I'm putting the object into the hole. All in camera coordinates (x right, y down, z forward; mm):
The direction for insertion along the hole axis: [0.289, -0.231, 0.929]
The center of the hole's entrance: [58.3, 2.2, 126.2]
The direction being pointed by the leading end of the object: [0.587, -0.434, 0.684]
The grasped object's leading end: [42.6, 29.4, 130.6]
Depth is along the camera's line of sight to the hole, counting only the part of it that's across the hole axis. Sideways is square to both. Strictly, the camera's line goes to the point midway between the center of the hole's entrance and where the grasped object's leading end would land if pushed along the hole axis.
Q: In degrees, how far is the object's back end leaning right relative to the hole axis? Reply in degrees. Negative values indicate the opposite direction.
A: -23
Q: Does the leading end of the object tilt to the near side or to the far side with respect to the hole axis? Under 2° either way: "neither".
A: near side
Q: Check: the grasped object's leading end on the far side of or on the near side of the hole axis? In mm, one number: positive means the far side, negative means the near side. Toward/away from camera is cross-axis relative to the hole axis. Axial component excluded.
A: 22
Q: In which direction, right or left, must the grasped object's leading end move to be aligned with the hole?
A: right
